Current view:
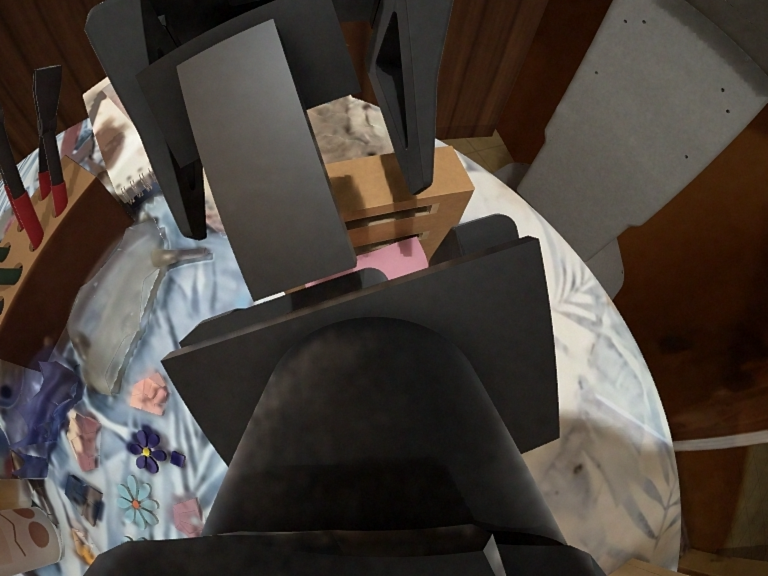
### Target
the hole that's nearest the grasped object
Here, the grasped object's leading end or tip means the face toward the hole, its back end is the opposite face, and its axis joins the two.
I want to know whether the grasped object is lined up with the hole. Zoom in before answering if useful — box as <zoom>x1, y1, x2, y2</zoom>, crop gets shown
<zoom>190, 80, 460, 350</zoom>
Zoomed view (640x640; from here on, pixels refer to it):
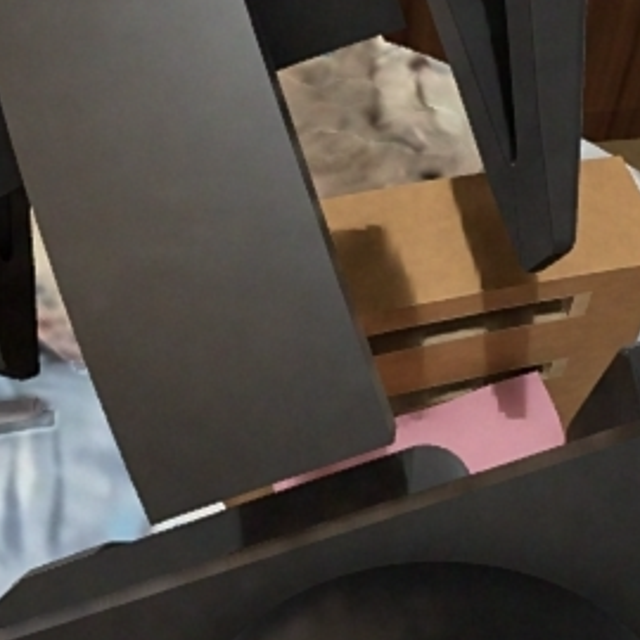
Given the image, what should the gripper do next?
Roll the grasped object 13.7 degrees clockwise, as seen from its back end. Then push it straight in.
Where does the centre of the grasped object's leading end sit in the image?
(401, 417)
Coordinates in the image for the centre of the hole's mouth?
(403, 401)
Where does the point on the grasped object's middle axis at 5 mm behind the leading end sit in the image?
(406, 435)
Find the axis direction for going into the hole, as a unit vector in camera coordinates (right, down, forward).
[-0.28, -0.90, 0.34]
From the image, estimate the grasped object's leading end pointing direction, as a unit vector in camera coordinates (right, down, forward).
[-0.27, -0.90, 0.34]
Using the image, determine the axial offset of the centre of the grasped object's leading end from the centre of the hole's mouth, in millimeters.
3.0
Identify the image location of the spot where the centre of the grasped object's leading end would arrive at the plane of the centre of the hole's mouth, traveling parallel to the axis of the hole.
(398, 406)
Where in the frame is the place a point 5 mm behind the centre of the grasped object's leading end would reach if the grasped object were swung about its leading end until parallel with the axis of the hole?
(406, 435)
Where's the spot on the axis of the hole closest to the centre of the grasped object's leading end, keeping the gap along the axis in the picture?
(406, 412)
